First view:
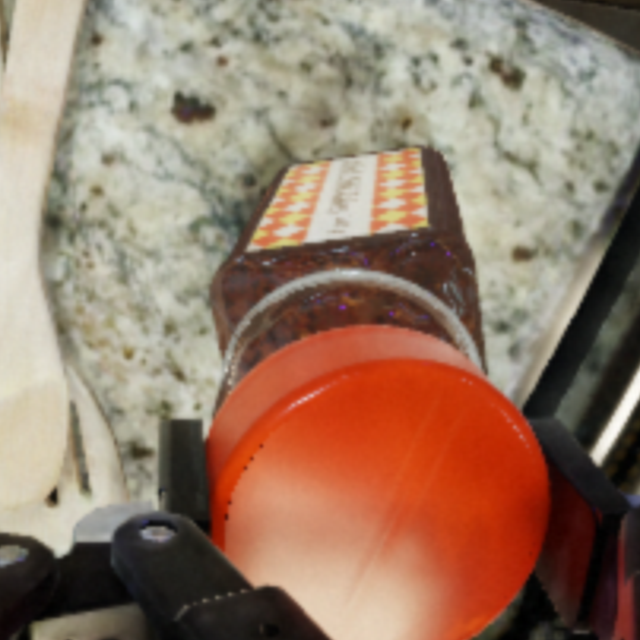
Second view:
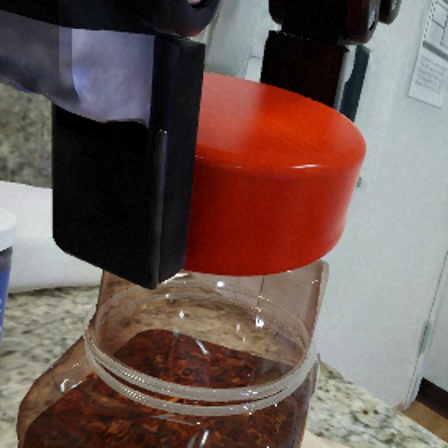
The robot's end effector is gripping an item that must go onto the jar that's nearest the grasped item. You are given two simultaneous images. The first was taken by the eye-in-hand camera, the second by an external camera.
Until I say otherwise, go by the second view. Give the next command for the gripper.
Swing the item's tail end 15° away from the camera, pivoting on its leading end. Move the item 2 mm right and 2 mm away from the camera. Then slide it straight on.
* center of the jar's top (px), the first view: [345, 442]
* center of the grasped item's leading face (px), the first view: [359, 478]
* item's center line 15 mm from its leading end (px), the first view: [377, 514]
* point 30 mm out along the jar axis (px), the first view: [333, 529]
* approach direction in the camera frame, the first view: [0.18, -0.36, 0.91]
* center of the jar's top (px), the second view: [225, 244]
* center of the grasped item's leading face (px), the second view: [223, 200]
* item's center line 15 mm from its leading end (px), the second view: [234, 138]
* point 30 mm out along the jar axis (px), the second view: [251, 118]
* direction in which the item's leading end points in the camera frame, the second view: [-0.24, 0.89, 0.39]
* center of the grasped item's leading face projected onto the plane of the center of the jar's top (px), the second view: [214, 245]
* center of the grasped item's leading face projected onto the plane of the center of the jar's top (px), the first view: [362, 449]
